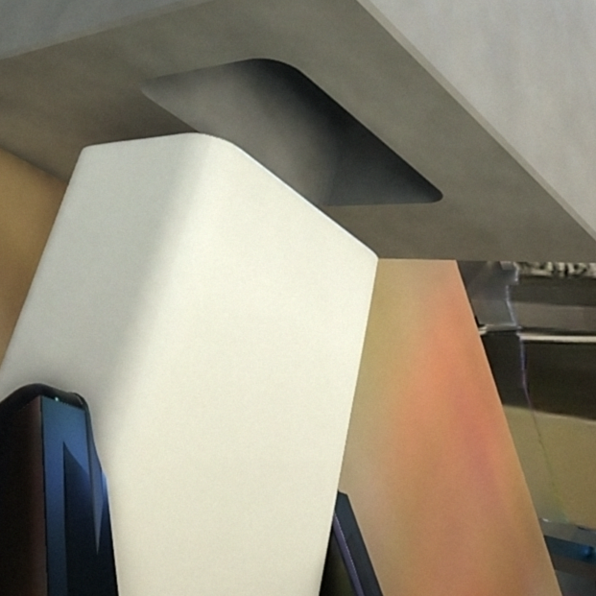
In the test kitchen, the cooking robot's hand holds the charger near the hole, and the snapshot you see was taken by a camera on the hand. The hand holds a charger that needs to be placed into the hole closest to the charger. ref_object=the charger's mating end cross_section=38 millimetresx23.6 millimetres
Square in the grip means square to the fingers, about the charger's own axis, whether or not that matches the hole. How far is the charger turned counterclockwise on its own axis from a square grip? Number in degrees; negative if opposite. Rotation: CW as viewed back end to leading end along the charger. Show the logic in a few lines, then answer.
Across its leading end, its midline runs from (174, 205) to (314, 201)
Square in the fingers, that would run from (176, 206) to (313, 200)
So it's rolled about 1° clockwise
=> -1

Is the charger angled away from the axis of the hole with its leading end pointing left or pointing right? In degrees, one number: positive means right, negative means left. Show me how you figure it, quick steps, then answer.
Leading end at (239, 203)
30 mm back along its center line: (171, 454)
If it were straight, that would be at (170, 454)
The difference has a component of 1.3 px right
At about 9.02 px/mm, that's 1.3 / 9.02 = 0.1 mm
Its back end leans asin(0.1 / 30) = 0° that way
=> 0

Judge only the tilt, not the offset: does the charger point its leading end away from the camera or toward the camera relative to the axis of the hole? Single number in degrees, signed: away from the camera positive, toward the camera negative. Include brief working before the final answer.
If it were straight, the charger would be seen about 72° from end-on
It's seen about 72° from end-on
Its back end leans 72 - 72 = 0°
=> 0
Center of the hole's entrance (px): (297, 144)
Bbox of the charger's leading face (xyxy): [71, 126, 393, 259]
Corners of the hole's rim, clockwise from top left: (126, 83), (278, 52), (457, 202), (310, 206)
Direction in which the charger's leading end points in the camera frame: [0.24, -0.87, 0.43]
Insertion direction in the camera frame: [0.25, -0.87, 0.42]
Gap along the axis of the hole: 9.8 mm
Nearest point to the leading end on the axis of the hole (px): (280, 214)
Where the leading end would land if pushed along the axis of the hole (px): (258, 135)
